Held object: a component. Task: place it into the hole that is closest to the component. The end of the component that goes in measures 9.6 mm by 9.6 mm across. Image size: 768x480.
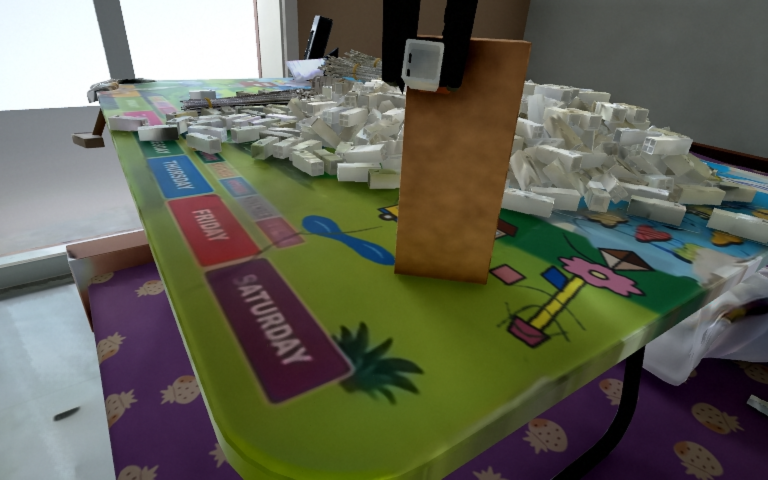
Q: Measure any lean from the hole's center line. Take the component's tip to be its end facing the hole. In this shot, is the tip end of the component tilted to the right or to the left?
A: It's tilted to the left.
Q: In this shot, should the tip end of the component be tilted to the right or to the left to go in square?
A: It should be tilted to the right.
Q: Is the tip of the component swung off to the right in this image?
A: No.
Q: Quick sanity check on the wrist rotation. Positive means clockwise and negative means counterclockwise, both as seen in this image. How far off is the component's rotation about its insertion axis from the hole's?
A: 3°
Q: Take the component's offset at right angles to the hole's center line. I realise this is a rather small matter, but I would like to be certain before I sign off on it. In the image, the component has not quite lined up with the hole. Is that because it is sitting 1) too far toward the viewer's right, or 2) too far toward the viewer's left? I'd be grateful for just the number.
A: 2
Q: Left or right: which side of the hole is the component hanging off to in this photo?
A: left
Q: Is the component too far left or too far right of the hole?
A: left
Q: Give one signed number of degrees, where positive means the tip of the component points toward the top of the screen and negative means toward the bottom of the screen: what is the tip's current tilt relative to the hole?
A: -13
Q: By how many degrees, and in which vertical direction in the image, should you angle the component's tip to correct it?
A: 13° up
